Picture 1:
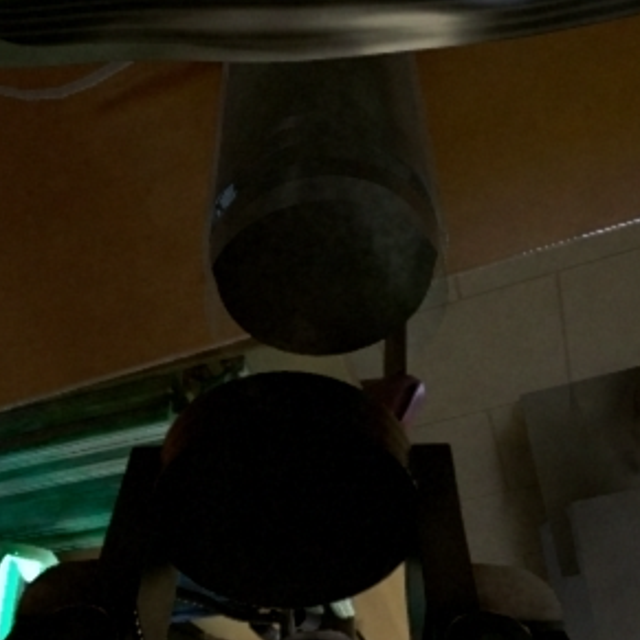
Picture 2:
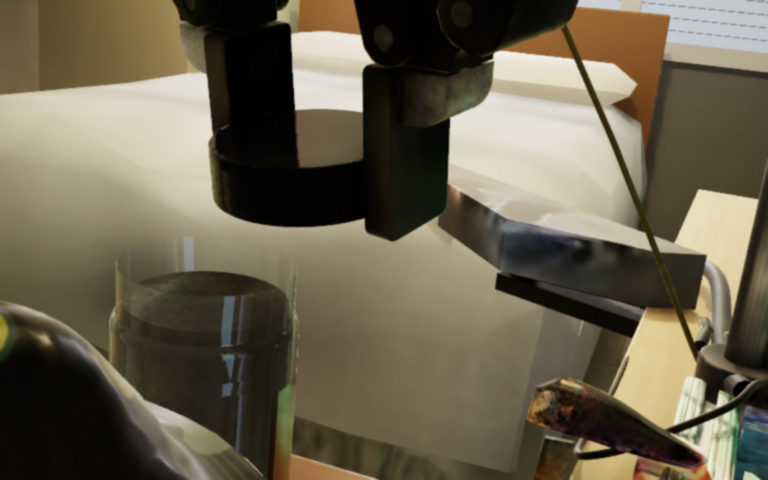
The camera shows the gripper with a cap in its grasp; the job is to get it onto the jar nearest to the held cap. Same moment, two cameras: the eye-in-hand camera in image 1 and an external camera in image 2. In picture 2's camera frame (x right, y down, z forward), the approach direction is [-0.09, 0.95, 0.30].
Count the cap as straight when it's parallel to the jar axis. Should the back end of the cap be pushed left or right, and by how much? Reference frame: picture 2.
Right, 7°
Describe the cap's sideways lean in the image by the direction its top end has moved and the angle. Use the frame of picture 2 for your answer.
Left, 7°
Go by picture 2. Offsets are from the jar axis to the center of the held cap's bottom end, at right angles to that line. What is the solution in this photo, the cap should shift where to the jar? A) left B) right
A
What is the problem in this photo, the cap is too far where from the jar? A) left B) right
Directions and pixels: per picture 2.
B
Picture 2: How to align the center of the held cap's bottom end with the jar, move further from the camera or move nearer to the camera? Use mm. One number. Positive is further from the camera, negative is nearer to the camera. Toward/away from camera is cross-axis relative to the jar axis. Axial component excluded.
-11.5
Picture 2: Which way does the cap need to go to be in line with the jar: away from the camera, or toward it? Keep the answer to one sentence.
It needs to go toward the camera.
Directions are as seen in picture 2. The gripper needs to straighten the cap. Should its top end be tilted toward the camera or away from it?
away
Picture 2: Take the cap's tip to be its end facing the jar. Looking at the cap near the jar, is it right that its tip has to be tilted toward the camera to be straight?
Yes
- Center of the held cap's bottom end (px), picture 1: (285, 474)
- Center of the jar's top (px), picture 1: (323, 276)
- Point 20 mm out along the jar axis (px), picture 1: (325, 359)
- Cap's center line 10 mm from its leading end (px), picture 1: (284, 514)
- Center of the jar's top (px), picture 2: (207, 298)
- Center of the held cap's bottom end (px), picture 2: (310, 189)
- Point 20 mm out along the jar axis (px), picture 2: (210, 213)
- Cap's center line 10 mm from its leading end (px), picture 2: (308, 148)
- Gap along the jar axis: 23.9 mm
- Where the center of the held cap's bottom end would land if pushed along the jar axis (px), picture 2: (303, 285)
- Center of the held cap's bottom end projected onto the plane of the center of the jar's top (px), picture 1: (286, 378)
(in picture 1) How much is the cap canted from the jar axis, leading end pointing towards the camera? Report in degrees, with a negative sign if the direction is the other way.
-10
